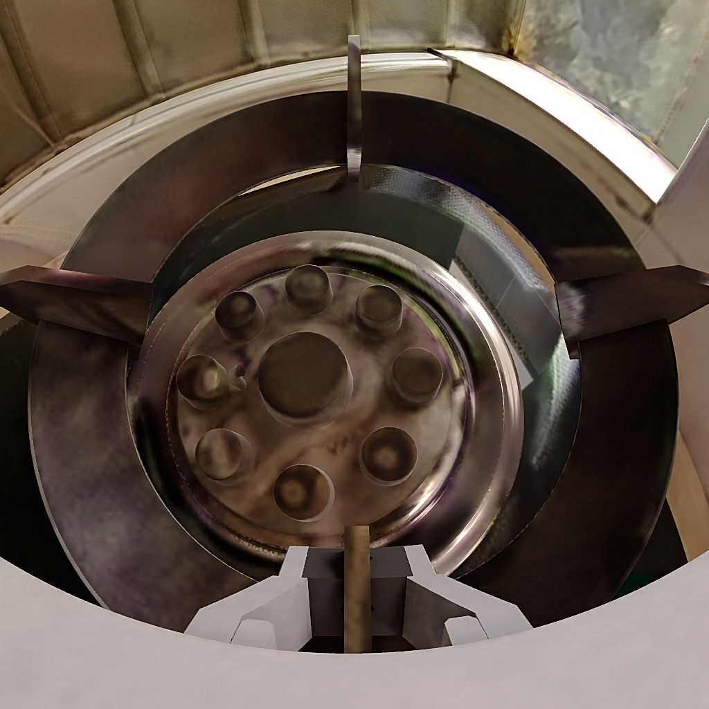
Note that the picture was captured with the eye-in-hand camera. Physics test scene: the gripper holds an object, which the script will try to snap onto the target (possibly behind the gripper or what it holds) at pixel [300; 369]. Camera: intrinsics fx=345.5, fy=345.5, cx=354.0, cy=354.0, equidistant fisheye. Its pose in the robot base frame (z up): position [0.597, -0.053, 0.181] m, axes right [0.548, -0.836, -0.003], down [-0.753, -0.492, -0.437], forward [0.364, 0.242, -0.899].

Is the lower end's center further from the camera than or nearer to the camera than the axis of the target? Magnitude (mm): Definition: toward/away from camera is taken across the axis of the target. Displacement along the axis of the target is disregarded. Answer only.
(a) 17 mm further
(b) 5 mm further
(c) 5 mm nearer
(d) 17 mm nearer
c
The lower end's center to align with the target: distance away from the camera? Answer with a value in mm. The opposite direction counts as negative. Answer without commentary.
5
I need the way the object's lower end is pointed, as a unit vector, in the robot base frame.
[0.09, 0.07, -0.99]
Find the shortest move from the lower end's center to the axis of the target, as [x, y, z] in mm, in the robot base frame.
[-12.8, 19.9, 0.0]
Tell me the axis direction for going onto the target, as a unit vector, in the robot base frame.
[0.00, 0.00, -1.00]
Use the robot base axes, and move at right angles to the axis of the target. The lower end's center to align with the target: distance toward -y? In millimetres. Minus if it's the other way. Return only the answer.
-20
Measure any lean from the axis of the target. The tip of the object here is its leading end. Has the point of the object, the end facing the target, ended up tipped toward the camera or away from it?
Away from it
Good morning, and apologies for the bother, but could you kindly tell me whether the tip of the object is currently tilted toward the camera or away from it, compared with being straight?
Away
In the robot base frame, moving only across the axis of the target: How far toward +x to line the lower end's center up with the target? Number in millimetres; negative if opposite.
-13
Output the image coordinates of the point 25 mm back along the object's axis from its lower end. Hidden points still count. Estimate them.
(354, 329)
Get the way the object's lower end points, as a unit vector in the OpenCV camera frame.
[-0.01, 0.34, 0.94]
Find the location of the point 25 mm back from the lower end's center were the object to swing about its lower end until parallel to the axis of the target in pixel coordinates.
(354, 322)
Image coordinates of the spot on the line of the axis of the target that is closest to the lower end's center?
(295, 354)
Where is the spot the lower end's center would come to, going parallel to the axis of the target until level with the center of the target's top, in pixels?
(354, 370)
